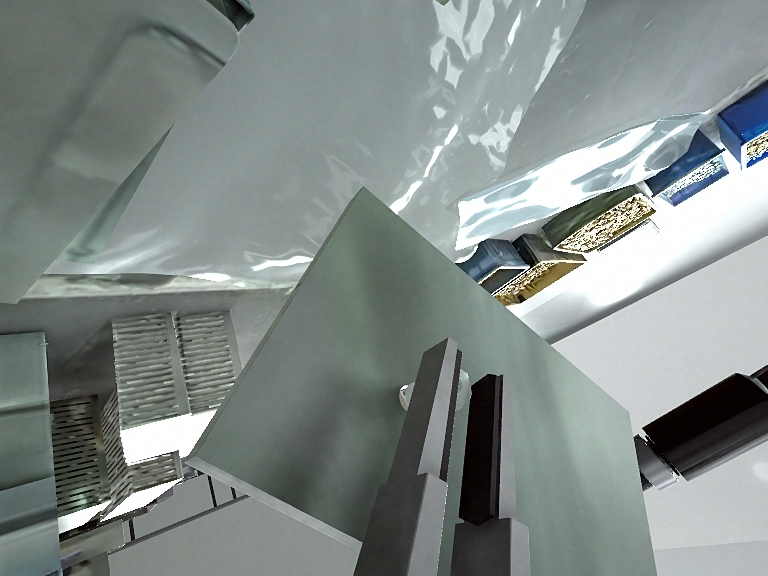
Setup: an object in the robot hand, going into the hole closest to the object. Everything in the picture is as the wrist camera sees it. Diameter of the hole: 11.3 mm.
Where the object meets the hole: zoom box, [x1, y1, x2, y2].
[360, 350, 460, 450]
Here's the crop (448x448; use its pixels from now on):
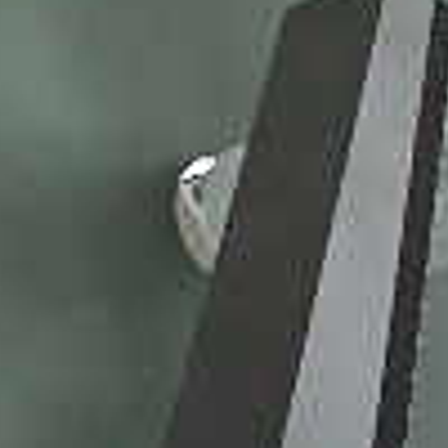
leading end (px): [248, 209]
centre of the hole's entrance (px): [225, 219]
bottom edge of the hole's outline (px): [247, 281]
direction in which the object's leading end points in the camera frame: [-0.52, 0.38, 0.77]
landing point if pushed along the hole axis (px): [224, 218]
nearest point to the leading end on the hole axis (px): [248, 210]
